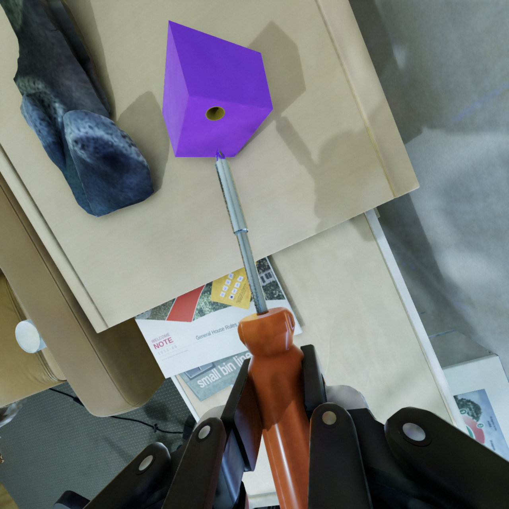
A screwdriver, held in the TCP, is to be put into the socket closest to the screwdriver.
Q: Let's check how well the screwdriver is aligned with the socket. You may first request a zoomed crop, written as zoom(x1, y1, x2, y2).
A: zoom(170, 100, 290, 220)
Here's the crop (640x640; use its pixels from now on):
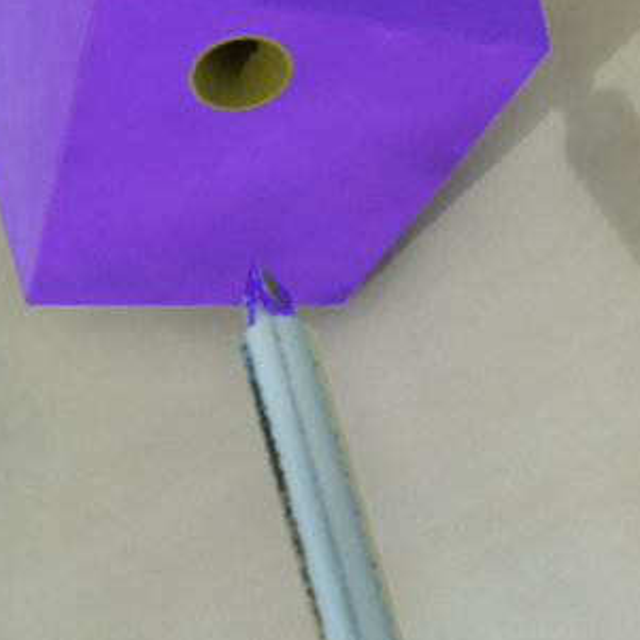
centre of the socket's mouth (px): [241, 74]
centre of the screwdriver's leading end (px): [255, 265]
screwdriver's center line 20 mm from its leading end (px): [294, 408]
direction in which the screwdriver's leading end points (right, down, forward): [-0.27, -0.94, 0.19]
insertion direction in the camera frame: [-0.25, -0.96, -0.13]
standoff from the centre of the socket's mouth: 18.3 mm
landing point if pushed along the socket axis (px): [212, 102]
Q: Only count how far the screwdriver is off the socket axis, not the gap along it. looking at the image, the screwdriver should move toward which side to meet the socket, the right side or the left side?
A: the right side
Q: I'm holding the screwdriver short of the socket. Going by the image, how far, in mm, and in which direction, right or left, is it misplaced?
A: 4.0 mm, left
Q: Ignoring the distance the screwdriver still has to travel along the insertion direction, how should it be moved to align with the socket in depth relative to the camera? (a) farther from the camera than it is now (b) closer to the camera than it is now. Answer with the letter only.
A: b
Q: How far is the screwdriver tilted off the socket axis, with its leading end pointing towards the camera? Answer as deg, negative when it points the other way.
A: -18
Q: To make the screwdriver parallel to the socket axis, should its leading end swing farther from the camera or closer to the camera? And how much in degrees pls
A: 18 degrees closer
